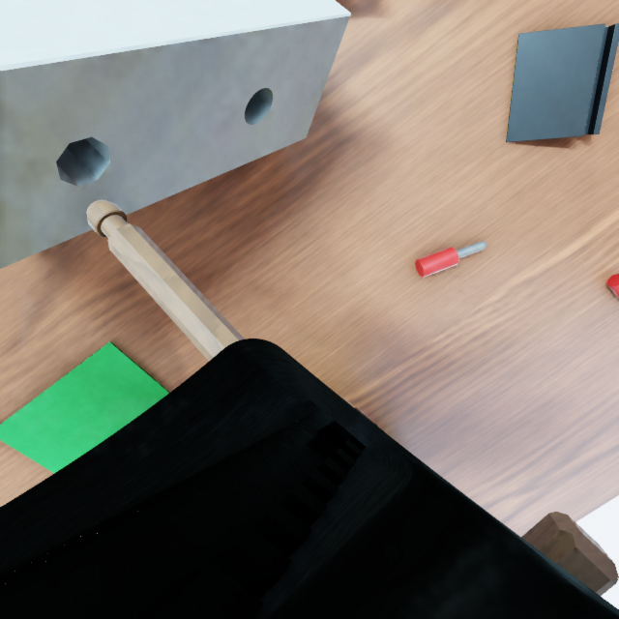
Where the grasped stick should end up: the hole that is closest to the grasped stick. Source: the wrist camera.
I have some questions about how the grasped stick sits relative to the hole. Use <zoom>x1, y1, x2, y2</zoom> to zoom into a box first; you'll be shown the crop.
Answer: <zoom>0, 80, 250, 330</zoom>
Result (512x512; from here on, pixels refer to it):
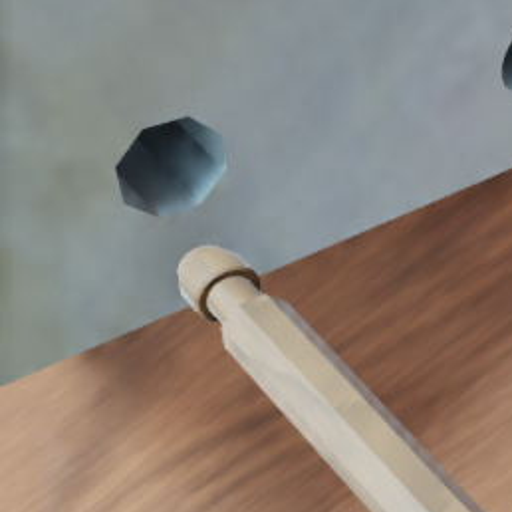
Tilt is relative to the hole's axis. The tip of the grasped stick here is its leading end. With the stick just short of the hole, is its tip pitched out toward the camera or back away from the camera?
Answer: Back away from the camera
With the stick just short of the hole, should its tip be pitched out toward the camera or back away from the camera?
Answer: Out toward the camera
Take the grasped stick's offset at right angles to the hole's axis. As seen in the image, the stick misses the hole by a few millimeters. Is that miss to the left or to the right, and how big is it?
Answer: To the left, 5.8 mm
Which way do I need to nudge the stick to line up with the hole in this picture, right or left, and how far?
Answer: Right, 5.8 mm
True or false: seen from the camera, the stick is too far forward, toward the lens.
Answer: True
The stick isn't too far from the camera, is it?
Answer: No, it isn't.
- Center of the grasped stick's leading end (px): (201, 264)
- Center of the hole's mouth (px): (173, 168)
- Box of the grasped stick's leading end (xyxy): [171, 239, 229, 288]
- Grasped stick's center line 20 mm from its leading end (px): (300, 372)
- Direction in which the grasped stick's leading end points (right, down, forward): [-0.69, -0.68, 0.25]
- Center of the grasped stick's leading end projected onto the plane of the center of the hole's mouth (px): (119, 181)
